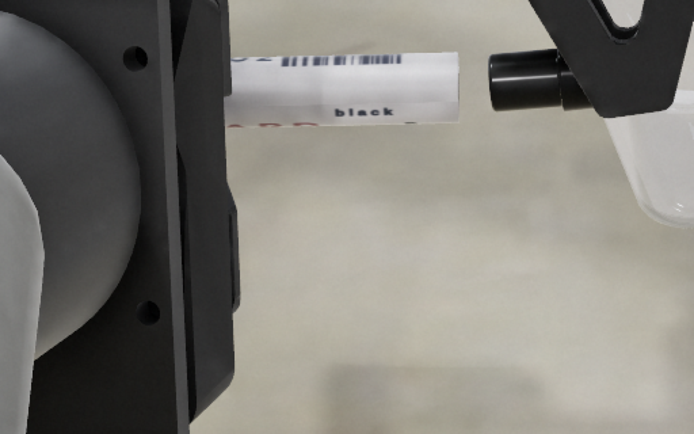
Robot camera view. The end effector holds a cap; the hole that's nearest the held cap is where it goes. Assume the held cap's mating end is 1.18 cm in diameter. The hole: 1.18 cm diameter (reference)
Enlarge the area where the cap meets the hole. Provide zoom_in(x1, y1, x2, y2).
zoom_in(450, 10, 620, 180)
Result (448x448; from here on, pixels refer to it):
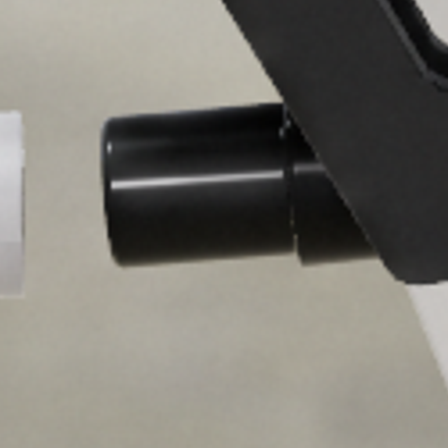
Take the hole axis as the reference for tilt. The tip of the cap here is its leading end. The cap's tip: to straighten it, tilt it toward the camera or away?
Toward, by 5°.
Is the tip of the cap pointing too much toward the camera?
No
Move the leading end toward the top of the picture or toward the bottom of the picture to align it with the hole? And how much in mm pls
down, 0.7 mm
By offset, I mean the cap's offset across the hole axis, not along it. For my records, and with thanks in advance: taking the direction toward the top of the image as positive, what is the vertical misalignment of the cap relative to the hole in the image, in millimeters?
+0.7 mm
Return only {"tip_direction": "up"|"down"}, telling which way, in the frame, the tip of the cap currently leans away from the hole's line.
{"tip_direction": "down"}
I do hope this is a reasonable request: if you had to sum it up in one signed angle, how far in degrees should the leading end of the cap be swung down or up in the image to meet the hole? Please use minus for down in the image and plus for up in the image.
+4°
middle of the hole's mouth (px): (23, 205)
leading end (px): (108, 193)
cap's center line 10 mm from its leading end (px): (239, 182)
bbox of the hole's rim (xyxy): [21, 125, 25, 284]
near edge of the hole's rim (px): (22, 205)
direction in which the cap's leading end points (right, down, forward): [-0.98, 0.07, 0.16]
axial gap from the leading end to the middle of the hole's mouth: 6.5 mm
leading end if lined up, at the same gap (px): (109, 203)
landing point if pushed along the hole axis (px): (23, 195)
